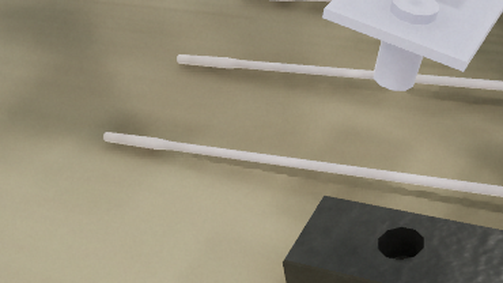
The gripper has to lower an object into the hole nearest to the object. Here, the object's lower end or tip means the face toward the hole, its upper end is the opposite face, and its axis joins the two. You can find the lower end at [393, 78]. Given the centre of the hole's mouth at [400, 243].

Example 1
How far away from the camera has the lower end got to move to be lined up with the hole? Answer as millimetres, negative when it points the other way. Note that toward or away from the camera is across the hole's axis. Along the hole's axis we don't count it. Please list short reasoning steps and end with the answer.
Lower end at [393, 78], hole at [400, 243]
Gap along the axis ≈ 33.2 mm
Pushed straight in, it lands at [401, 244]
Its miss has a component of 1.3 px towards the camera
Scale that way ≈ 3.97 px/mm
Offset = 1.3 / 3.97 = 0.3 mm
=> +0.3

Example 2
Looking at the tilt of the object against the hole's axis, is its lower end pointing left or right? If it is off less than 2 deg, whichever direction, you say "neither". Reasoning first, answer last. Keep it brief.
Lower end at [393, 78]
10 mm back along its center line: [411, 15]
If it were straight, that would be at [390, 15]
The difference has a component of 21.2 px right
At about 7.44 px/mm, that's 21.2 / 7.44 = 2.8 mm
Its upper end leans asin(2.8 / 10) = 16° that way, so its lower end points left
=> left
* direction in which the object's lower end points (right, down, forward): [-0.14, 0.67, 0.73]
